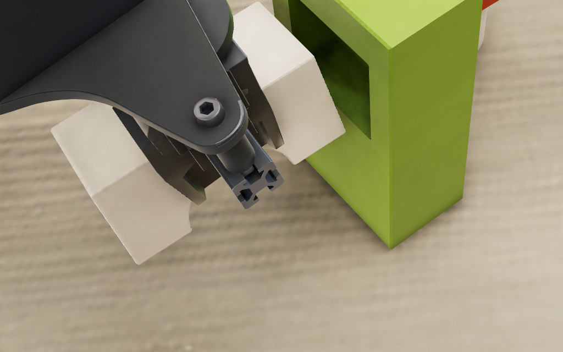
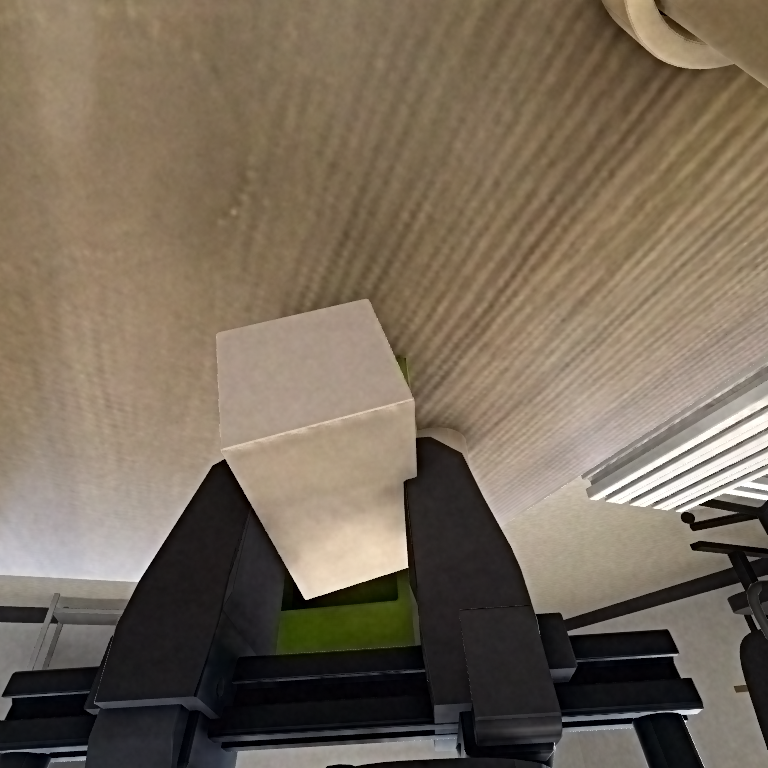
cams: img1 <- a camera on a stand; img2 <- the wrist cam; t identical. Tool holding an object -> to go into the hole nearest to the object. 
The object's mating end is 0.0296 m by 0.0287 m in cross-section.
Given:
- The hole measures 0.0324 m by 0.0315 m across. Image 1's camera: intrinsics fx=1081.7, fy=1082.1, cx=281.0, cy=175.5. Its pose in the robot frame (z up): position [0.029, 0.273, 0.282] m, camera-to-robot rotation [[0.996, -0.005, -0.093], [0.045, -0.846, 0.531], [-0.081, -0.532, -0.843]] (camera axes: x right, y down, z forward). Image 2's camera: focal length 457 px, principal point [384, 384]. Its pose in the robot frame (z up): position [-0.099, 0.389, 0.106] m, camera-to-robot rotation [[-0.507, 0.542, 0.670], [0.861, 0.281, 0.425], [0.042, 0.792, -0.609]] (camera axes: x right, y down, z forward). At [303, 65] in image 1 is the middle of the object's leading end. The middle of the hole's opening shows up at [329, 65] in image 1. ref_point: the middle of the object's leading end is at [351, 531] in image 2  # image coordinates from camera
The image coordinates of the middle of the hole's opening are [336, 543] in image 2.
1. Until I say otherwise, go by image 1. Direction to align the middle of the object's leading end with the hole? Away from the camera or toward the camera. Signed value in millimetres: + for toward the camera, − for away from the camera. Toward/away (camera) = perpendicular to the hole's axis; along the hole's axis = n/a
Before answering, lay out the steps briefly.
Image 1: leading end at [303, 65], hole at [329, 65]
Image 2: leading end at [351, 531], hole at [336, 543]
Let g be the gap along the axis, d the offset away from image 1's camera, and s the offset downward in image 1
s ≈ -3.6 mm
In image 1 it looks 5.5 mm out along the axis: 0.94 g + 0.35 d = 5.5
In image 2 it looks 5.0 mm across the axis (right is positive): 0.93 d - 0.36 s = 5.0
Solving: g = 4.4 mm, d = 4.0 mm
So: 4.0
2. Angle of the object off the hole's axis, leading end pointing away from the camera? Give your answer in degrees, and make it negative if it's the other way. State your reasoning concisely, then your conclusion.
If it were straight, the object would be seen about 70° from end-on
It's seen about 78° from end-on
Its back end leans 78 - 70 = 8° away from the camera, so its leading end points toward the camera
So: -8
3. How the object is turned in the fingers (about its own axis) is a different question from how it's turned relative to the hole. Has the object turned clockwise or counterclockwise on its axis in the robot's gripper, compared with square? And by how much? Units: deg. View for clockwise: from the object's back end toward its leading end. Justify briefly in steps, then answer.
Across its leading end, its midline runs from [287, 24] to [318, 103]
Square in the fingers, that would run from [294, 32] to [312, 95]
So it's rolled about 14° counterclockwise
So: counterclockwise, 14 degrees
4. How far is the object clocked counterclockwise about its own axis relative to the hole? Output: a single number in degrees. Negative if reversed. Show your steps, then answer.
Across its leading end, its midline runs from [287, 24] to [318, 103]
Matched to the hole, that would run from [294, 32] to [312, 95]
So it's rolled about 14° counterclockwise
So: 14
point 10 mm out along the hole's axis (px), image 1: [298, 86]
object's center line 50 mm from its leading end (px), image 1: [138, 170]
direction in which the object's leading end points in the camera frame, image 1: [0.83, -0.54, 0.13]
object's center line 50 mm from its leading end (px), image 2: [318, 411]
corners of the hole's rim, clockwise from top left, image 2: [283, 496], [390, 484], [398, 600], [273, 611]
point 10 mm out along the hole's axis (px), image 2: [326, 531]
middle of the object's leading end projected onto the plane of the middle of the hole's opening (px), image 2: [354, 537]
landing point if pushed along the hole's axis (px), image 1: [317, 56]
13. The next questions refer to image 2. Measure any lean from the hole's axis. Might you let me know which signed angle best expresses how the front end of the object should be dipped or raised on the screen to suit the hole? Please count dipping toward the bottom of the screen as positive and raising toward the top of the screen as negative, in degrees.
-7°
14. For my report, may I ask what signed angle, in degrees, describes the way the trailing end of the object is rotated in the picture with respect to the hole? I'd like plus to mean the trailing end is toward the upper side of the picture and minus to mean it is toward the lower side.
+7°
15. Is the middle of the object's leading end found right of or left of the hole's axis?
right
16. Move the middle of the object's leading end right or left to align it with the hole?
left
